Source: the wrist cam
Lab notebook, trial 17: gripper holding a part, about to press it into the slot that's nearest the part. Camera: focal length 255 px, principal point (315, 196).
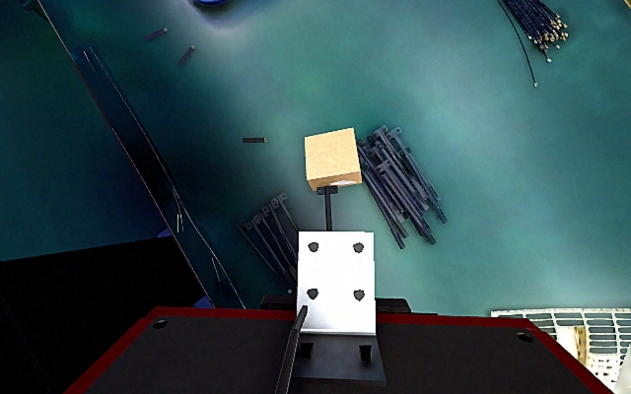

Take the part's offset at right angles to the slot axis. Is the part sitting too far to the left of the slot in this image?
Yes

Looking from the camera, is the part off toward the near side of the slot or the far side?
Near side

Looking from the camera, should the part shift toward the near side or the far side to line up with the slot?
Far side
